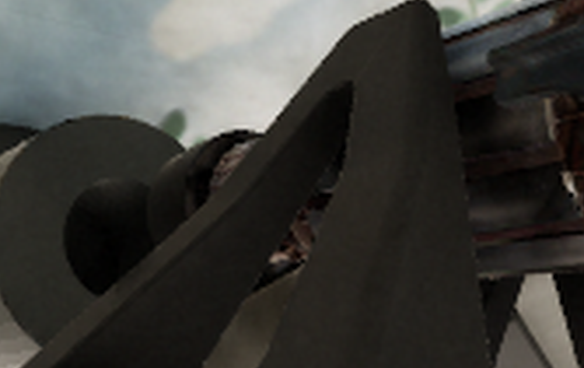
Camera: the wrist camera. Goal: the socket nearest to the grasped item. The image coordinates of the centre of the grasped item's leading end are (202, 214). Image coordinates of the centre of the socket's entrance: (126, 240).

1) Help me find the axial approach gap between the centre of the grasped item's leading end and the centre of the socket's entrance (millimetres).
32

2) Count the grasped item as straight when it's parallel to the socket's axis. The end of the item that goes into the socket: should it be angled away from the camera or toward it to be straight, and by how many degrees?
Toward the camera, 3°

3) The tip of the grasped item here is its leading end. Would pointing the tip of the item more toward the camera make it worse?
No

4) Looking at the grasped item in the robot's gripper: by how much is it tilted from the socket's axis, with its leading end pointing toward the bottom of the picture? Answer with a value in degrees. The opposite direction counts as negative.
-3

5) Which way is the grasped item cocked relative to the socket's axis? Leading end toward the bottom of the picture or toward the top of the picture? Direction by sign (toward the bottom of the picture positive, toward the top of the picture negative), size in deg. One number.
-3

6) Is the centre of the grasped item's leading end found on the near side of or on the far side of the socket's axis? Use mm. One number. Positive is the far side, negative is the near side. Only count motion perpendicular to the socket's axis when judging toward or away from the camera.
0

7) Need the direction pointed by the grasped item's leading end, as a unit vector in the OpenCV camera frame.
[-0.70, 0.16, 0.69]

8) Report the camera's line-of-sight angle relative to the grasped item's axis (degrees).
33

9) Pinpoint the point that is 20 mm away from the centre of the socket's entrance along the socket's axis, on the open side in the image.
(173, 224)

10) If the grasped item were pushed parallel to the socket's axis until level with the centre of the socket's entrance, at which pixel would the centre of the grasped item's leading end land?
(124, 239)

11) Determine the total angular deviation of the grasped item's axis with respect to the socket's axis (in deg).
4
